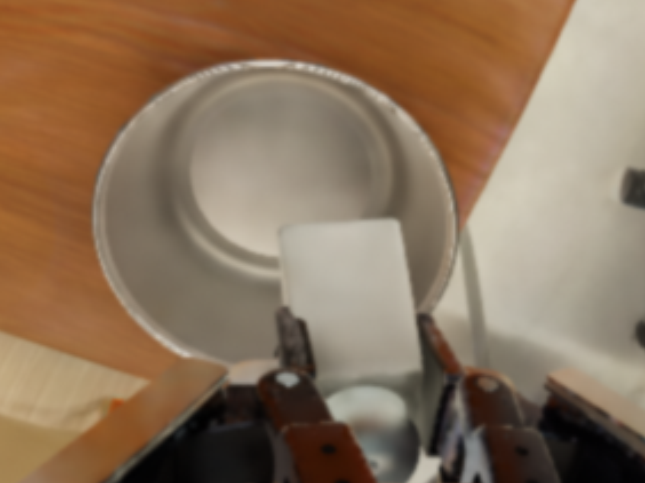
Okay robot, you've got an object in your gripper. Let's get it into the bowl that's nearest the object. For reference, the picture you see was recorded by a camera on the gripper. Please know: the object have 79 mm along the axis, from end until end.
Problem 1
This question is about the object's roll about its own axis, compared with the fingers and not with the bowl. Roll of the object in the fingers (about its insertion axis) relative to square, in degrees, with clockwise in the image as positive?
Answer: -8°

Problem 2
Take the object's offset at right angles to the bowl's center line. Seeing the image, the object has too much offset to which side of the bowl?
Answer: The right

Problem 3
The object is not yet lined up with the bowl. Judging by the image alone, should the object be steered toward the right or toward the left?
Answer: Toward the left

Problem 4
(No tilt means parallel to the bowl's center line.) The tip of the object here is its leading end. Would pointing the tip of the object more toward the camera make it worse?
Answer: Yes

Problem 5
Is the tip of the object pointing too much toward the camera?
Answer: Yes

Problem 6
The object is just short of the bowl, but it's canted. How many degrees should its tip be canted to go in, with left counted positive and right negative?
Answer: -6°

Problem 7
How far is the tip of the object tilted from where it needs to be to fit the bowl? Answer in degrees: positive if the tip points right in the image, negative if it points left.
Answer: -6°
